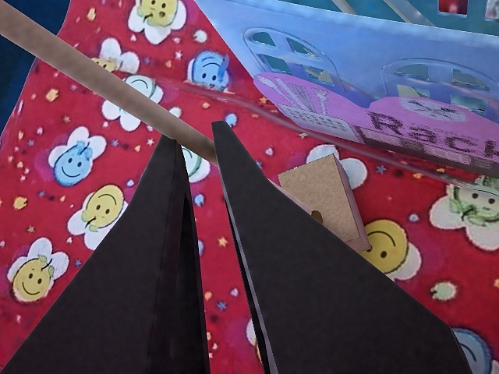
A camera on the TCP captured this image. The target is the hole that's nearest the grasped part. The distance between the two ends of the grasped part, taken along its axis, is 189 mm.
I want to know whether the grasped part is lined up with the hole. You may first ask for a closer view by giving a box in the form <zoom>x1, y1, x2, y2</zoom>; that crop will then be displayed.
<zoom>280, 170, 380, 270</zoom>
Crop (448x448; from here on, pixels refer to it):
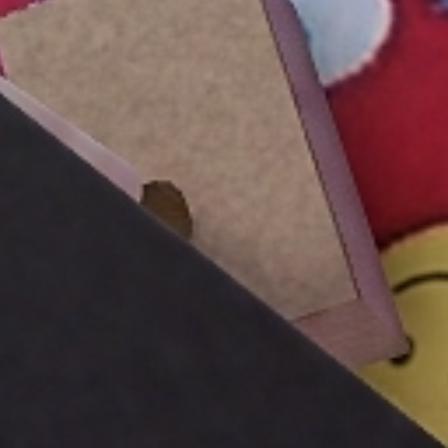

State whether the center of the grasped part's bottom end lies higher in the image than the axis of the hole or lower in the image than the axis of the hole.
lower

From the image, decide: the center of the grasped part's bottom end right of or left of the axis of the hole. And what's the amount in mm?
right, 3.3 mm

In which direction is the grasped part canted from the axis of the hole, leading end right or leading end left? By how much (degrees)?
Hard to tell from this view: probably between 30° left and 20° right. I'd look again from closer, or from another side.

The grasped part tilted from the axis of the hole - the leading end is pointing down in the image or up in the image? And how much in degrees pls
Unclear from this view: somewhere between 31° up and 19° down. A closer look or another angle would help.
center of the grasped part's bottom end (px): (116, 190)
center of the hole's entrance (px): (150, 222)
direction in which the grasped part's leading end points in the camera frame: [0.35, 0.21, 0.91]
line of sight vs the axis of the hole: 20°
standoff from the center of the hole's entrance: 24.0 mm
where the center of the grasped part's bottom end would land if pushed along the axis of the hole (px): (184, 247)
